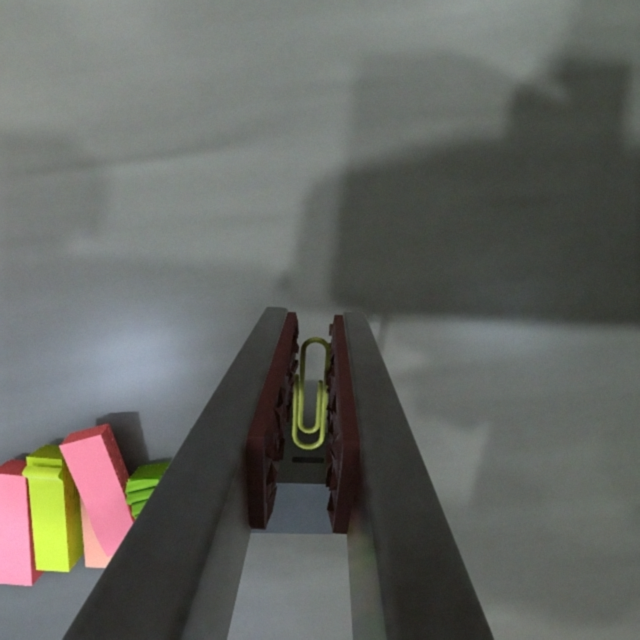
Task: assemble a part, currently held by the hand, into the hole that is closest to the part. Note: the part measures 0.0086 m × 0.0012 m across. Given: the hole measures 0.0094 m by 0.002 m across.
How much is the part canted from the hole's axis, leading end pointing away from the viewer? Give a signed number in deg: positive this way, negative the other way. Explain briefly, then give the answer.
If it were straight, the part would be seen about 42° from end-on
It's seen about 46° from end-on
Its rear end leans 46 - 42 = 4° away from the viewer, so its leading end points toward the viewer
Answer: -4
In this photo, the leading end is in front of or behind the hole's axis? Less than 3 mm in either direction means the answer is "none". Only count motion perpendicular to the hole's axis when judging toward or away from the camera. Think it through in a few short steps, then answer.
Leading end at (307, 448), hole at (307, 460)
Gap along the axis ≈ 6.4 mm
Pushed straight in, it lands at (306, 465)
Its miss has a component of 5.5 px toward the viewer
Scale that way ≈ 3.01 px/mm
Offset = 5.5 / 3.01 = 1.8 mm
Answer: none
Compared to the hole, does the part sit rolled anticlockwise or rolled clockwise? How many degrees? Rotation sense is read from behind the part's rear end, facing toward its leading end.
Clockwise, 3 deg
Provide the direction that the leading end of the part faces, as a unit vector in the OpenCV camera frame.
[-0.06, 0.94, 0.34]
